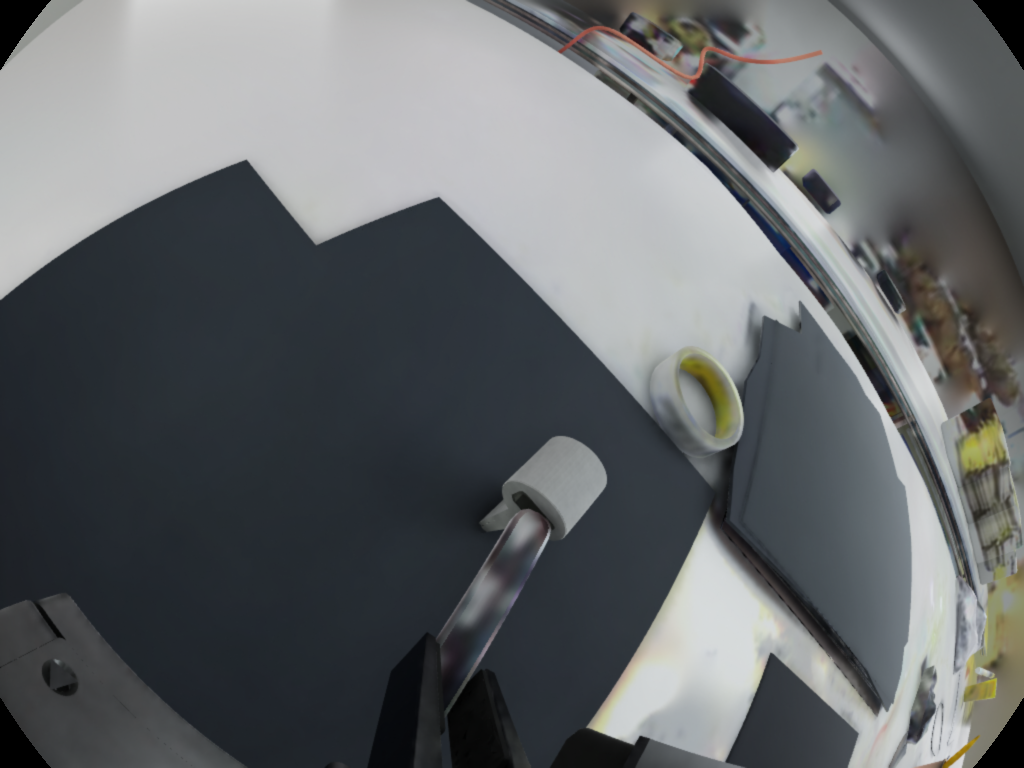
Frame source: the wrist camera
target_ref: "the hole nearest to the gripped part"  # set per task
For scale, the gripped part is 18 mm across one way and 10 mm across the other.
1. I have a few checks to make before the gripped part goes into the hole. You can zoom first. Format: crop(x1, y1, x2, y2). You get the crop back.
crop(370, 390, 600, 620)
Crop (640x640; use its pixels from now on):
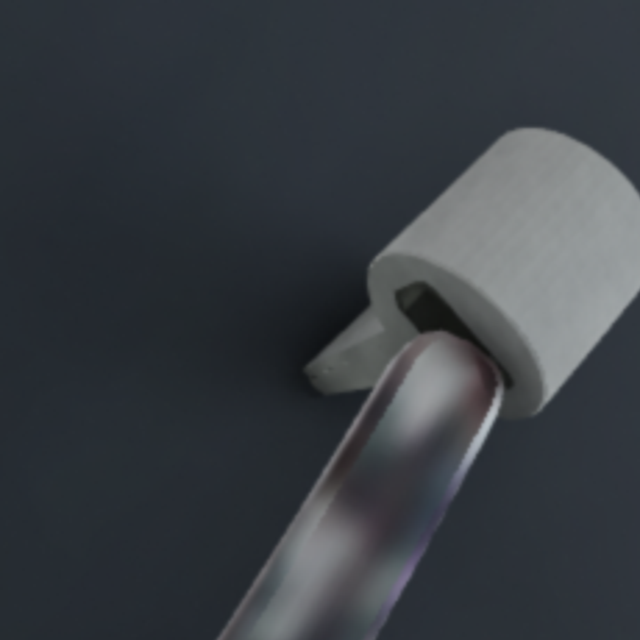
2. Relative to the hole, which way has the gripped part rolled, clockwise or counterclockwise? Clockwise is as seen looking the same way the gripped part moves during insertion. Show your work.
Across its leading end, its midline runs from (434, 329) to (495, 370)
Matched to the hole, that would run from (436, 328) to (492, 371)
So it's rolled about 9° counterclockwise
So: Counterclockwise
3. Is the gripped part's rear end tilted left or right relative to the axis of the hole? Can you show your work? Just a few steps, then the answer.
Leading end at (464, 350)
50 mm back along its center line: (312, 613)
If it were straight, that would be at (249, 569)
The difference has a component of 75.3 px right
At about 6.95 px/mm, that's 75.3 / 6.95 = 10.8 mm
Its rear end leans asin(10.8 / 50) = 12° that way, so its leading end points left
So: Right
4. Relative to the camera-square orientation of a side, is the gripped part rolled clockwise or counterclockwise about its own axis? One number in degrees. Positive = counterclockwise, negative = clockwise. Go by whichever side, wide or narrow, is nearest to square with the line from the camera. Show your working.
Across its leading end, its midline runs from (434, 329) to (495, 370)
Square to the camera, that would run from (431, 332) to (497, 367)
So it's rolled about 12° clockwise
So: -12
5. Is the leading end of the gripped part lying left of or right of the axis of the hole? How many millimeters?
2.6 mm right
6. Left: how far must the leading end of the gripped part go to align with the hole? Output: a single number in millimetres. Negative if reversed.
2.6
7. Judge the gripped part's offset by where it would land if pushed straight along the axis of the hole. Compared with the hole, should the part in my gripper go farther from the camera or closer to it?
It should go farther from the camera.
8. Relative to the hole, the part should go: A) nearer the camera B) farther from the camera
B
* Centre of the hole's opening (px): (452, 340)
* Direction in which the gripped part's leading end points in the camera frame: [0.46, -0.60, 0.65]
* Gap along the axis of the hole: 1.0 mm
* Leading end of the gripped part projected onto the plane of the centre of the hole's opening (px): (468, 345)
